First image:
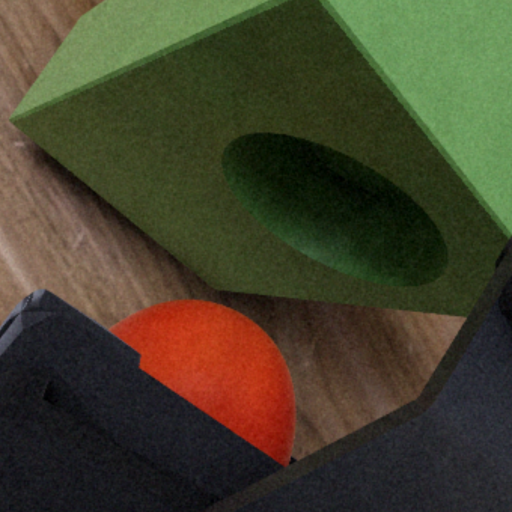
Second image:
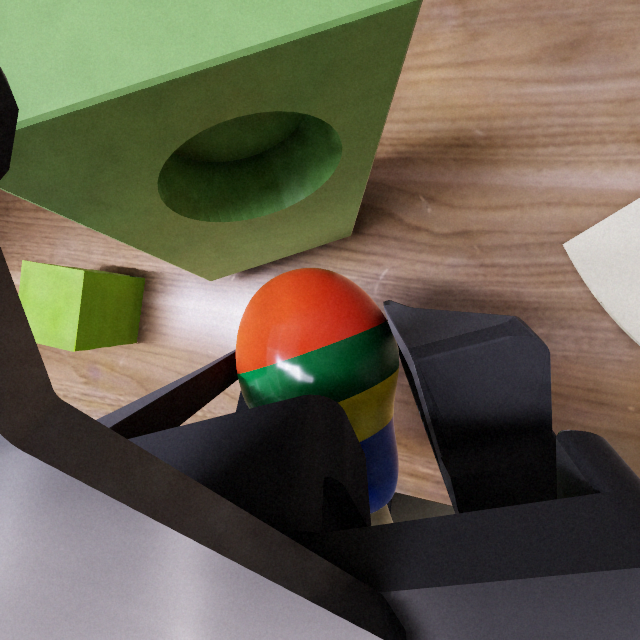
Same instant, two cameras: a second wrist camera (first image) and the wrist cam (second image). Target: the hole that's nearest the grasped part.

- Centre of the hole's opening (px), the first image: x=329, y=216
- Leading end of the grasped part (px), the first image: x=239, y=316
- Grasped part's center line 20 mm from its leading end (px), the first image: x=201, y=382
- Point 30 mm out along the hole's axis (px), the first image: x=272, y=315
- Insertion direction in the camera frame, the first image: [0.50, -0.85, 0.20]
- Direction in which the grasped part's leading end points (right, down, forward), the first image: [0.49, -0.85, 0.18]
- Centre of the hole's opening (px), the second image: x=255, y=180
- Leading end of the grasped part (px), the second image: x=288, y=273
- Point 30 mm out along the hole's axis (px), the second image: x=282, y=262
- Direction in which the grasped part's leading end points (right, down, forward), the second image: [-0.33, -0.95, 0.02]
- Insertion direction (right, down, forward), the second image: [-0.31, -0.95, 0.03]
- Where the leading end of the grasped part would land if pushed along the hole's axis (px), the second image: x=263, y=196
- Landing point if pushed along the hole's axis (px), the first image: x=297, y=218
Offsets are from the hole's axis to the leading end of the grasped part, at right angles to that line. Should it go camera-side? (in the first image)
Yes.
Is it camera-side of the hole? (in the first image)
No.
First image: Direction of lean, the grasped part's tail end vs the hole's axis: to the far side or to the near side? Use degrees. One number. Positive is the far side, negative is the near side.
1
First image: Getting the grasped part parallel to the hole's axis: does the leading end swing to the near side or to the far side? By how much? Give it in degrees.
Far side, 1 degree
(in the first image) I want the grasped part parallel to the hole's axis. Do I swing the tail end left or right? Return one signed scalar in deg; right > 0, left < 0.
0
